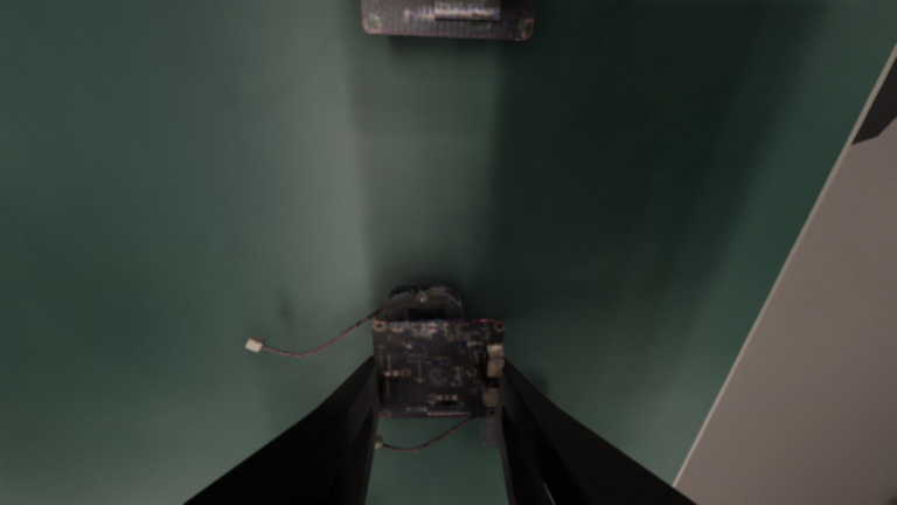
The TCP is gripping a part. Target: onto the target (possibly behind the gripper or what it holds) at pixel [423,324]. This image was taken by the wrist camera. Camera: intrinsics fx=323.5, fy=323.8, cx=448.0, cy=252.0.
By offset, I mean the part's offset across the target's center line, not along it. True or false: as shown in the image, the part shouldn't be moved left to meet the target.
False
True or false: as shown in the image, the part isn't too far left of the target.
True
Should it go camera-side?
Yes.
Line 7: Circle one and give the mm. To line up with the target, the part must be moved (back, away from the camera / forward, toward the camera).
Forward, toward the camera, 8 mm
